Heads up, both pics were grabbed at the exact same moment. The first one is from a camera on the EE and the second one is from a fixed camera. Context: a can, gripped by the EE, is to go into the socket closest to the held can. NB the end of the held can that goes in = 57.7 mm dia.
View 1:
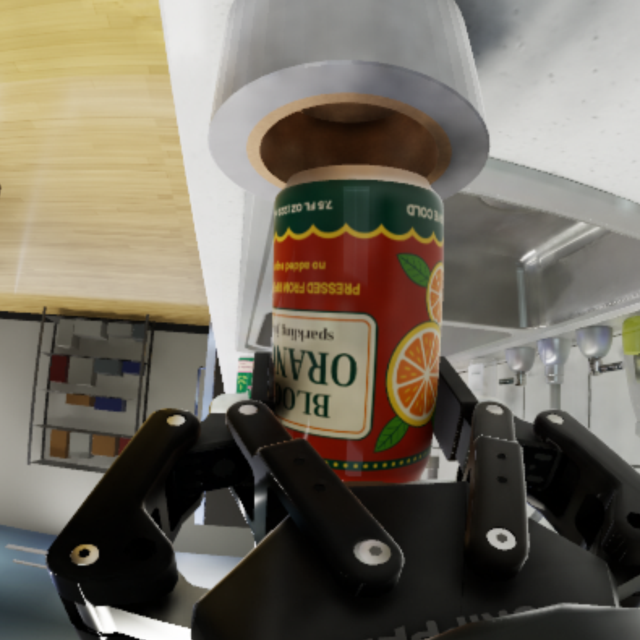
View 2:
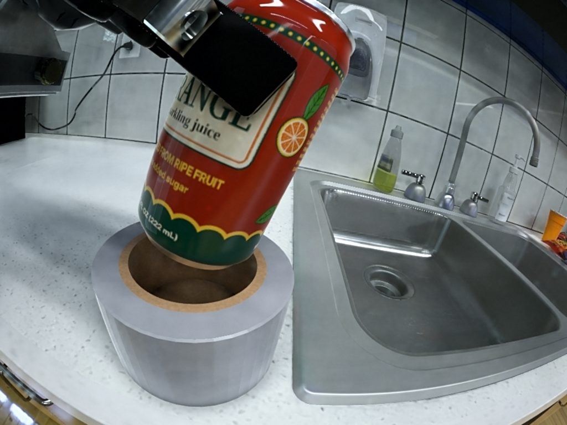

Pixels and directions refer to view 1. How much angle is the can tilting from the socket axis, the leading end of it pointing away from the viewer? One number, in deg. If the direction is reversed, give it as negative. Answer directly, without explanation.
-16
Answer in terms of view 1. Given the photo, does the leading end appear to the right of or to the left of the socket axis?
right
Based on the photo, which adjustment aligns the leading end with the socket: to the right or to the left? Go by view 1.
left
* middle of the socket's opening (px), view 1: [349, 157]
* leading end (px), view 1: [358, 181]
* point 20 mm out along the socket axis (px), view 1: [349, 207]
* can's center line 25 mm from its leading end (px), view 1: [358, 253]
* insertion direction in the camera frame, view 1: [0.07, -0.99, 0.15]
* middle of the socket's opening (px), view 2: [192, 257]
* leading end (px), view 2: [193, 236]
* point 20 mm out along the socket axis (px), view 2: [193, 220]
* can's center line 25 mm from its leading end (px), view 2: [211, 189]
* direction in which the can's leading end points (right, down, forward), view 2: [-0.45, 0.85, 0.29]
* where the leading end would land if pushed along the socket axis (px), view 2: [193, 253]
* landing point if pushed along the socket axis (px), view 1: [358, 157]
